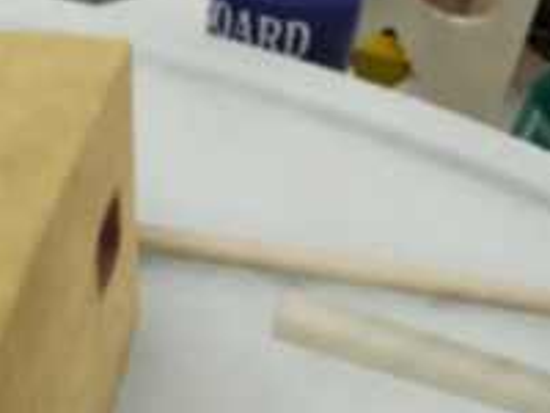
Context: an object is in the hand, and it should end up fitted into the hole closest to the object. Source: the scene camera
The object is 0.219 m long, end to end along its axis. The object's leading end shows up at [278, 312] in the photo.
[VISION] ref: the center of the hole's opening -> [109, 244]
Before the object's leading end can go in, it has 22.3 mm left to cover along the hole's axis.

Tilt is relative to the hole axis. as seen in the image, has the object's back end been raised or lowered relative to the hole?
it's been lowered.
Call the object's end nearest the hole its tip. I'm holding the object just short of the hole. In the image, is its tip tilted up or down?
Up
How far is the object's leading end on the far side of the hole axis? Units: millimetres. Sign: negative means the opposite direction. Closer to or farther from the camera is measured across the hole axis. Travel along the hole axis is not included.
6
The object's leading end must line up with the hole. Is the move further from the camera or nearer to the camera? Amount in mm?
nearer, 6 mm
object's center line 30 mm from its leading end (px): [491, 379]
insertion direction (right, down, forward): [-0.99, -0.15, 0.03]
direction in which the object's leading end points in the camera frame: [-0.94, -0.30, 0.16]
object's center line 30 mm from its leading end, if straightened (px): [490, 344]
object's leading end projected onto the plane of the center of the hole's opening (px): [111, 286]
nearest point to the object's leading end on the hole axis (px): [287, 271]
